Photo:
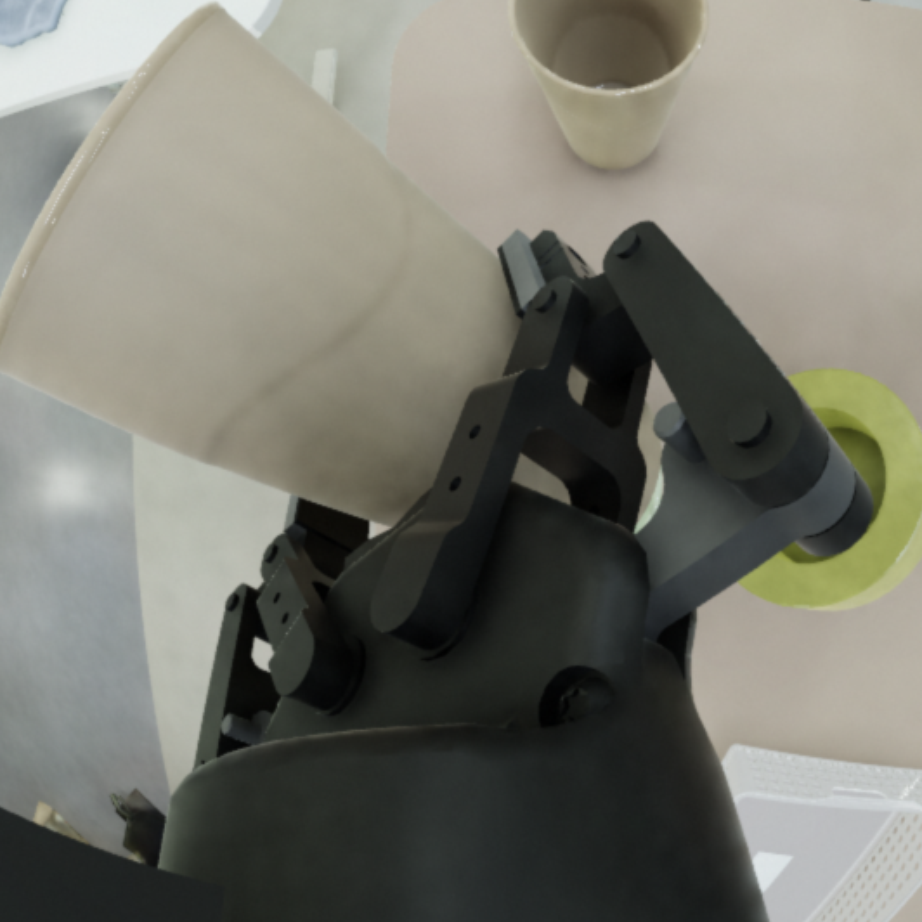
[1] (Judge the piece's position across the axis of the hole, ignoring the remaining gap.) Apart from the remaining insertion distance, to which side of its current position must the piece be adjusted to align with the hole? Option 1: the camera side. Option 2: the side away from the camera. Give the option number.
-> 1
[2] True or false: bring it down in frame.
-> False
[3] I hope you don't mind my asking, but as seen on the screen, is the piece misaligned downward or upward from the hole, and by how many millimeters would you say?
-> Downward, 36.5 mm
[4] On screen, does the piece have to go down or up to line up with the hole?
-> Up
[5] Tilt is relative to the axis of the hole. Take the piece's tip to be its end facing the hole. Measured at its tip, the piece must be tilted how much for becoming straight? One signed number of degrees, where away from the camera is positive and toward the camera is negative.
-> +3°
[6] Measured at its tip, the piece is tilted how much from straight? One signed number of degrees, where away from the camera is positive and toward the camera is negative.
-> -3°
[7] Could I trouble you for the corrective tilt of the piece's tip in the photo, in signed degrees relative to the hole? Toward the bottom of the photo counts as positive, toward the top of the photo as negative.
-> -5°
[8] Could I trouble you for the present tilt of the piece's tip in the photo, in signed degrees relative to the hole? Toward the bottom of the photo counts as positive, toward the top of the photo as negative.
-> +5°
